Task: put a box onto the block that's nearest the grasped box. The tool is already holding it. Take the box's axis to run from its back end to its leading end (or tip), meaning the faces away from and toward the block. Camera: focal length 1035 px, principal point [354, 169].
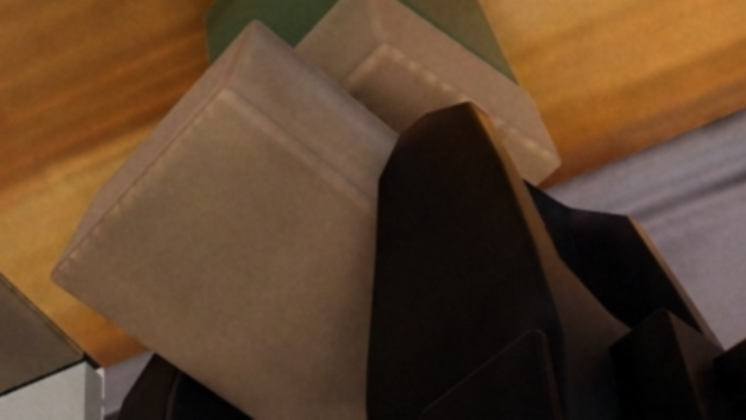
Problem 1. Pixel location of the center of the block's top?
[393, 190]
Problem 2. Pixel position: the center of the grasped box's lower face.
[390, 277]
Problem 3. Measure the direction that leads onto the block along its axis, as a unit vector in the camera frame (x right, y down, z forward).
[-0.17, -0.66, 0.73]
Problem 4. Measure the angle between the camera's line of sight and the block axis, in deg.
44.6 deg
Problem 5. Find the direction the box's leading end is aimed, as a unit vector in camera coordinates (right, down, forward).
[0.10, -0.53, 0.84]
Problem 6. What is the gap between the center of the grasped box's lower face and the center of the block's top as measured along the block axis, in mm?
12 mm
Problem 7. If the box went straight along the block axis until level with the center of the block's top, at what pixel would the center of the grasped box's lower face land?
[370, 203]
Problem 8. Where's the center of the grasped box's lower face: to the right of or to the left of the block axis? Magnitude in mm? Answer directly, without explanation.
Left, 3 mm
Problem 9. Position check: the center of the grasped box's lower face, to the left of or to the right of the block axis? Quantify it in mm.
Left, 3 mm
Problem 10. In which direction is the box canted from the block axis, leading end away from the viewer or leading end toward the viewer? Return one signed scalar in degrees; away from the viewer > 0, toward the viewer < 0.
13.1
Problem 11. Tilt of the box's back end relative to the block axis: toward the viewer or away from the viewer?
Toward
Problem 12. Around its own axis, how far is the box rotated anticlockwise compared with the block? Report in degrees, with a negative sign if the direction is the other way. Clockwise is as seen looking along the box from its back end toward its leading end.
0.9
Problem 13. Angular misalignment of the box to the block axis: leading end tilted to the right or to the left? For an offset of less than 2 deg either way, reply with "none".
Right
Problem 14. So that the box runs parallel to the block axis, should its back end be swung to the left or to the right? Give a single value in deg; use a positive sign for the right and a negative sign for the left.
13.0
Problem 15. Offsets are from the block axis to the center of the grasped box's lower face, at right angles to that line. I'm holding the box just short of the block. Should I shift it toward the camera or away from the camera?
I should shift it toward the camera.
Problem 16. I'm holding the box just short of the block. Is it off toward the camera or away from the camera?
It's off away from the camera.
